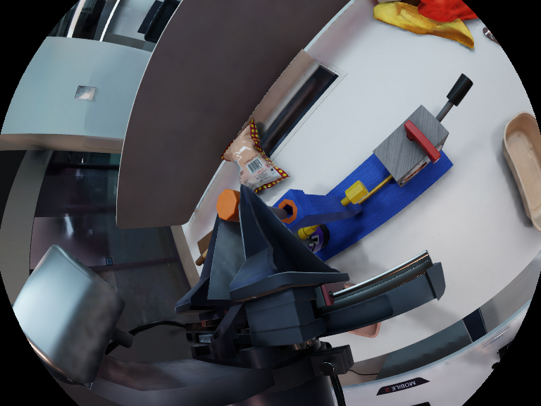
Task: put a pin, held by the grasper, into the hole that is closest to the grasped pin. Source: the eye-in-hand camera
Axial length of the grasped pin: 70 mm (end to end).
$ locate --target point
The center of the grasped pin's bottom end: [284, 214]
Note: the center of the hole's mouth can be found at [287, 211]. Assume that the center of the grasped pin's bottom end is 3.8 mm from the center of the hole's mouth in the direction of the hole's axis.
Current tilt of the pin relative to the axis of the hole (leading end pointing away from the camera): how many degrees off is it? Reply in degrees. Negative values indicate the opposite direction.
4.9
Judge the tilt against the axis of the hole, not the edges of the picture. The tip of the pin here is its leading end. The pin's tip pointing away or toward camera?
away
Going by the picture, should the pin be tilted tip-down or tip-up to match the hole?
tip-up
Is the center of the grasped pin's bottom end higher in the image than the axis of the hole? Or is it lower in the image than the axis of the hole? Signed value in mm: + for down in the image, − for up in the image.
3
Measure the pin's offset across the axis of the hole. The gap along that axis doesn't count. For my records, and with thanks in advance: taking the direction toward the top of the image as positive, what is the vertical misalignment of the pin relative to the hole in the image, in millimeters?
-3 mm
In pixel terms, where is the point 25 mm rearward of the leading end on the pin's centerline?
[268, 212]
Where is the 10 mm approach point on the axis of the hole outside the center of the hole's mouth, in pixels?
[280, 211]
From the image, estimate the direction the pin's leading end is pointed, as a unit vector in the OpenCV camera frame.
[0.61, 0.15, 0.78]
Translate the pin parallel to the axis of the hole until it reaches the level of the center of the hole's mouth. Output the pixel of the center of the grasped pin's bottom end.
[287, 214]
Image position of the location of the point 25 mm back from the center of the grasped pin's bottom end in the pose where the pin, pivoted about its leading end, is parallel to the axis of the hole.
[266, 216]
